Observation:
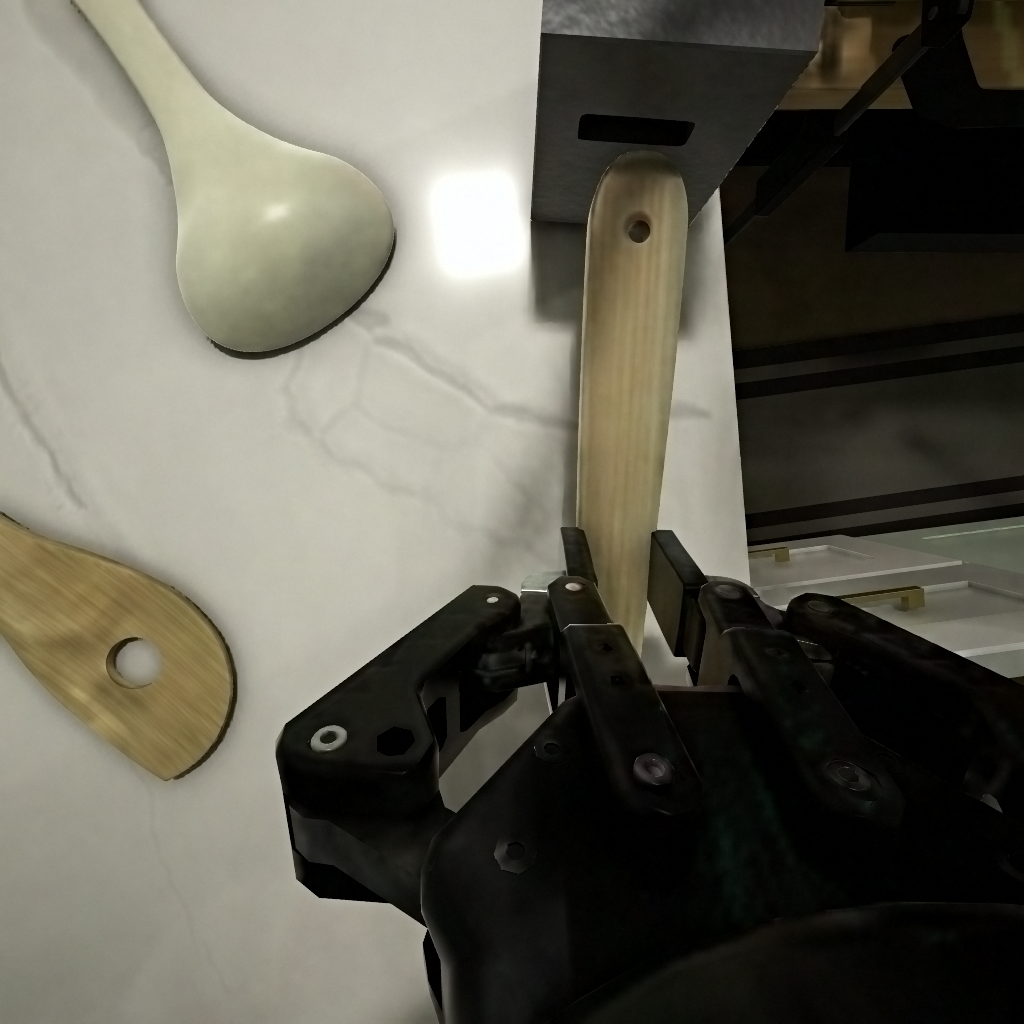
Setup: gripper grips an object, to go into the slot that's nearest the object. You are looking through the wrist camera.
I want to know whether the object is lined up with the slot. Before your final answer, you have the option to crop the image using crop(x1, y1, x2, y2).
crop(400, 60, 900, 560)
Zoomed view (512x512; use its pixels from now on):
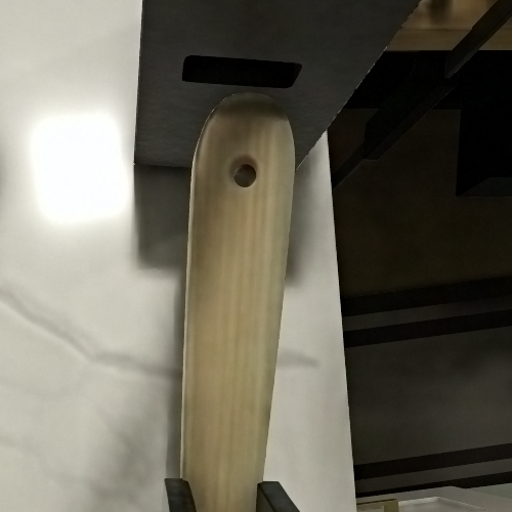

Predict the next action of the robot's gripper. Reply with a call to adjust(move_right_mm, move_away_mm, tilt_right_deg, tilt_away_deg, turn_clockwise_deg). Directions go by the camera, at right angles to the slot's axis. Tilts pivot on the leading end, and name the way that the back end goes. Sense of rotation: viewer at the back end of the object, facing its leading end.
adjust(-2.8, -2.0, 0, -4, -1)
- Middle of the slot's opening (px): (240, 72)
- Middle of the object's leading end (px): (248, 97)
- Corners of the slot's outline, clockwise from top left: (185, 54), (304, 62), (290, 89), (180, 81)
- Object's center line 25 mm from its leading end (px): (239, 195)
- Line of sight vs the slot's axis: 60°
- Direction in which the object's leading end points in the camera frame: [0.05, -0.98, -0.17]
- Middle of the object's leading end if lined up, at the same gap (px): (238, 93)
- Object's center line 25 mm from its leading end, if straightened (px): (239, 193)
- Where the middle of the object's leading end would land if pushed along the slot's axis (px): (250, 76)
